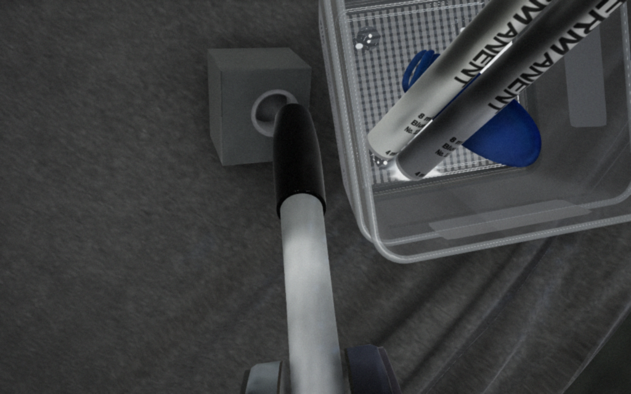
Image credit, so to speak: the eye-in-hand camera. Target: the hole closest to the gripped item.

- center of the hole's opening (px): (275, 113)
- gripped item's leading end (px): (293, 117)
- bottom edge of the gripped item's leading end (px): (293, 133)
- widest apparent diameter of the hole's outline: 41 px
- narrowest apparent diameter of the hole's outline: 38 px
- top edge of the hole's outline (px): (274, 93)
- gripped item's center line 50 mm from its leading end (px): (301, 205)
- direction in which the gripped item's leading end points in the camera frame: [-0.08, -0.62, 0.78]
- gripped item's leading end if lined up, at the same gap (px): (285, 126)
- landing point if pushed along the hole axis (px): (283, 105)
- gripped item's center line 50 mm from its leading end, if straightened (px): (345, 182)

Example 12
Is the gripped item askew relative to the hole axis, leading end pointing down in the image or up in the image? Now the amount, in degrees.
up, 7°

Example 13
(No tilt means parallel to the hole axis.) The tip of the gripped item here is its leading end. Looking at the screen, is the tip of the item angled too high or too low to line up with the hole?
Too high

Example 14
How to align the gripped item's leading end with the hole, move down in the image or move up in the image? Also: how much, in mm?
down, 3 mm

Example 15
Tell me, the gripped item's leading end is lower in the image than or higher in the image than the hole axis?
higher

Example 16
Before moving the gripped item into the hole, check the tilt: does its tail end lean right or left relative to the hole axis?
left

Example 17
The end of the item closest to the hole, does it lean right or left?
It leans right.
